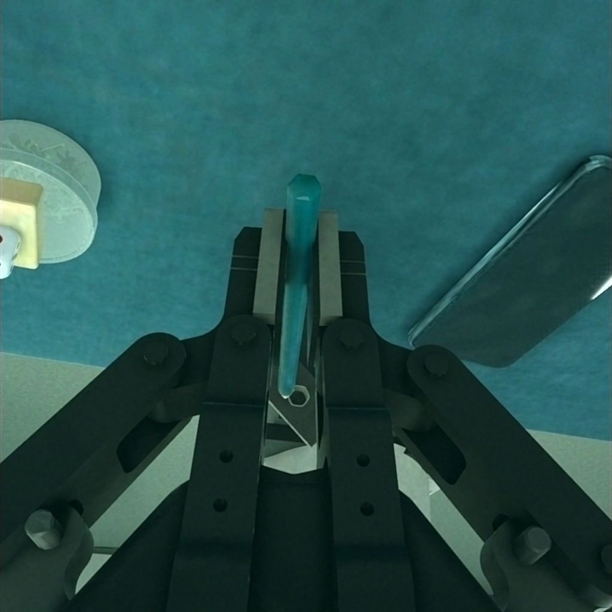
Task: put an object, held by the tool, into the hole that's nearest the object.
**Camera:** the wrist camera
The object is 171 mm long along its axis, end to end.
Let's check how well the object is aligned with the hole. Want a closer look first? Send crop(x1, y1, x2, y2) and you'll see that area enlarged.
crop(250, 330, 350, 430)
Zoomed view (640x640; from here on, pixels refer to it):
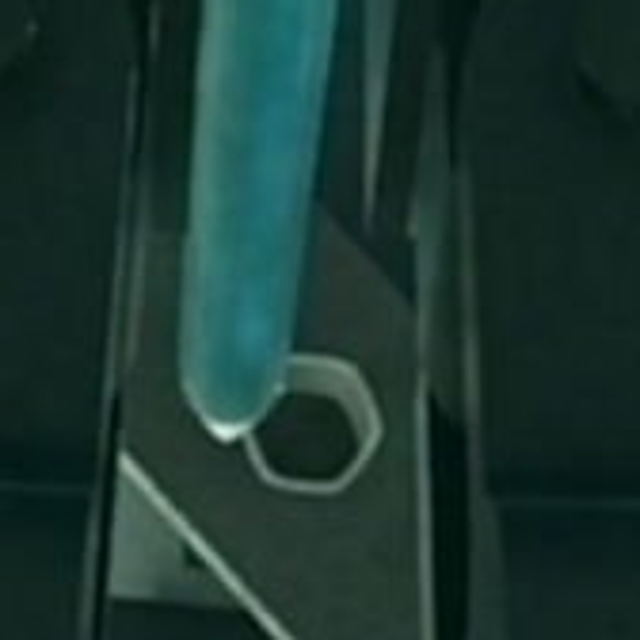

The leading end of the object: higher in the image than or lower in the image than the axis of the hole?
Lower

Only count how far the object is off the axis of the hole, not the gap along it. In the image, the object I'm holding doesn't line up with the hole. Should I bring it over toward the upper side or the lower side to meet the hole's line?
upper

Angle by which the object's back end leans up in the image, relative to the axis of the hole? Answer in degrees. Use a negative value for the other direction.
11

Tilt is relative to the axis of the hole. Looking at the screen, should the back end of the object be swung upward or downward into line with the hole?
downward

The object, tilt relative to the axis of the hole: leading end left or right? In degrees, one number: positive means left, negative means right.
1

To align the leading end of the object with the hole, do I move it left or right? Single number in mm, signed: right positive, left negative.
6.2

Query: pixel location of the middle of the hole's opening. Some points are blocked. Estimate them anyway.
[309, 423]

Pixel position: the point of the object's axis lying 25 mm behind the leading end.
[235, 337]

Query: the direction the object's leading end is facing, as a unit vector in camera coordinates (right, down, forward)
[-0.06, 0.41, 0.91]

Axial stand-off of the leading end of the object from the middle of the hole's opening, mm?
Unclear when looking along the axis: probably 0 to 24 mm. A look from the side would help.
